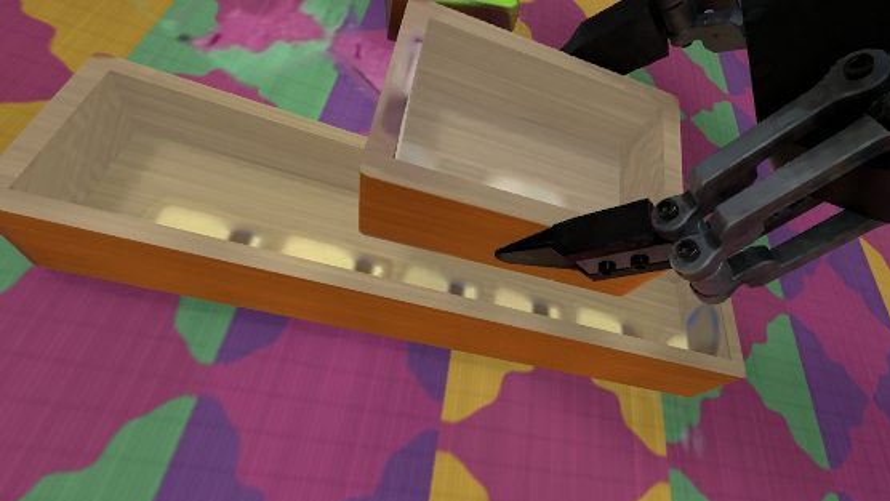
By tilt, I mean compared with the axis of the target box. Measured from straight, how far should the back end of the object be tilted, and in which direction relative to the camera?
8°, away from the camera
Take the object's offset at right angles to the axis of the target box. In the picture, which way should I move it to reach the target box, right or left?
left
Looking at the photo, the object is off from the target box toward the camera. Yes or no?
No
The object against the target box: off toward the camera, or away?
away
